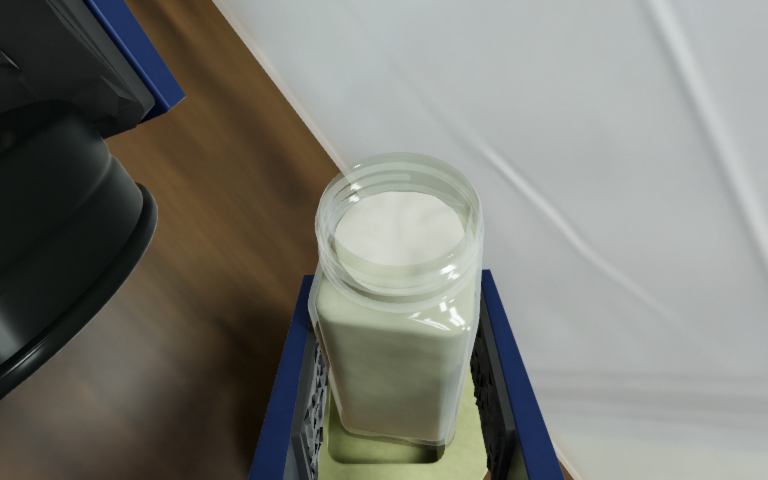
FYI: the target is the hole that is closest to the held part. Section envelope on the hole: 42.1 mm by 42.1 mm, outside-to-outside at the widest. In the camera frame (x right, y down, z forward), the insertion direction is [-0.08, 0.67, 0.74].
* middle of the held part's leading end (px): [402, 387]
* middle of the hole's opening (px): [385, 405]
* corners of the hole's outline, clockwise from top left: [331, 353], [435, 355], [447, 463], [325, 463]
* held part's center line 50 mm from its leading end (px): [401, 319]
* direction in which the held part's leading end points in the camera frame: [0.03, 0.63, 0.78]
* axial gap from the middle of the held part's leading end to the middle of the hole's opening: 5.9 mm
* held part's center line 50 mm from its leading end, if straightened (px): [419, 312]
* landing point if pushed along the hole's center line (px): [400, 394]
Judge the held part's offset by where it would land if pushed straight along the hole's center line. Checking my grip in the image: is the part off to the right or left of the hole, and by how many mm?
Right, 4.8 mm
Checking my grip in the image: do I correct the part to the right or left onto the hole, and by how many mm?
Left, 4.8 mm
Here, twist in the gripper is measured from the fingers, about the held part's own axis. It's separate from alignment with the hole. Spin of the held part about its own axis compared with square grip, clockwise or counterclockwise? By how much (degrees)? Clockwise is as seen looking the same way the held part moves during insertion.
clockwise, 10.1 degrees
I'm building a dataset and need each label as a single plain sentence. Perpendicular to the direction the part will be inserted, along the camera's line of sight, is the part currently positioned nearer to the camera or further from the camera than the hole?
It is positioned further from the camera.
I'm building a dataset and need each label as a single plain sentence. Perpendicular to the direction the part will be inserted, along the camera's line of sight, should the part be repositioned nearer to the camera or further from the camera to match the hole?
It should be repositioned nearer to the camera.
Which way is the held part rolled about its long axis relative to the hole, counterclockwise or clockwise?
clockwise
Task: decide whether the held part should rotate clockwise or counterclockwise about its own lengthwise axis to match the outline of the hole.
counterclockwise
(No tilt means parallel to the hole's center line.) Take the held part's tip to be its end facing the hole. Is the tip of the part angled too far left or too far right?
Too far right
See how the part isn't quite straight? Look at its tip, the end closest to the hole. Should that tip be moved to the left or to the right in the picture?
Left
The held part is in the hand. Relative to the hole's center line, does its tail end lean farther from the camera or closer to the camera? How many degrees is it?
closer, 4.3 degrees
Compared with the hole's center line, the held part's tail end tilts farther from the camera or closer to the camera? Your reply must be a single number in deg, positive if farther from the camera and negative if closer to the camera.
-4.3
